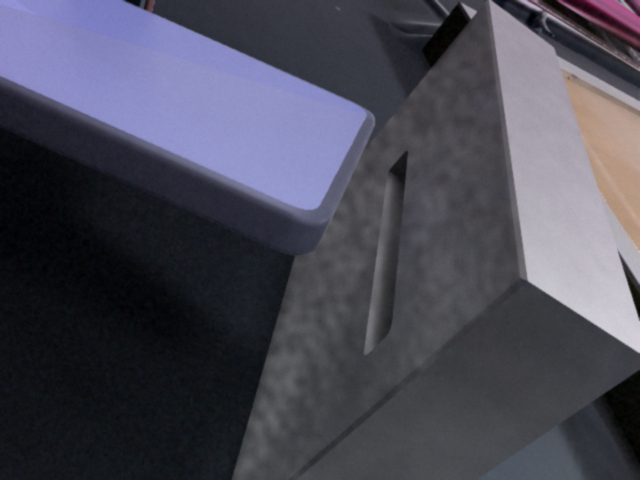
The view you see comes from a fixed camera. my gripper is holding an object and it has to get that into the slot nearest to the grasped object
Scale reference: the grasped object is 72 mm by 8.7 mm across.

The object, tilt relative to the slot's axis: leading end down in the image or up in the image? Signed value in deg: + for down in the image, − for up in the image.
-8
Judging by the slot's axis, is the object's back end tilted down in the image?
Yes
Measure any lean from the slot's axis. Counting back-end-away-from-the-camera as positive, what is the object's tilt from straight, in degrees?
13 degrees
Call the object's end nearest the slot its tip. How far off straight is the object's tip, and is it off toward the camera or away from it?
13°, toward the camera
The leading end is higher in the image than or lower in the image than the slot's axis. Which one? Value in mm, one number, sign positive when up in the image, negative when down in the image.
+7
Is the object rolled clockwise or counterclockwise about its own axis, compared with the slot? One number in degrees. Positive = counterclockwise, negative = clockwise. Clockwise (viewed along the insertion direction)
+7
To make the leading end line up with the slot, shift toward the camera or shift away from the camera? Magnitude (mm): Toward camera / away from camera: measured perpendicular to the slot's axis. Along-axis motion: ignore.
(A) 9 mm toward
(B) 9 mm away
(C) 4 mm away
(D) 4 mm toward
B
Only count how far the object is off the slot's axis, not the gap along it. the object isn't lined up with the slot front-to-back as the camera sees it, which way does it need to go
back, away from the camera
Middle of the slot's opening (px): [389, 236]
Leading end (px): [351, 175]
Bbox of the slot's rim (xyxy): [363, 147, 408, 358]
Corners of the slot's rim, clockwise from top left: [408, 147], [391, 331], [363, 358], [387, 171]
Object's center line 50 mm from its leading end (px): [141, 82]
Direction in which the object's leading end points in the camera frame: [0.91, 0.41, -0.01]
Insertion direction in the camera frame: [0.83, 0.51, 0.22]
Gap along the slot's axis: 18 mm
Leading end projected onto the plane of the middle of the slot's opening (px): [416, 217]
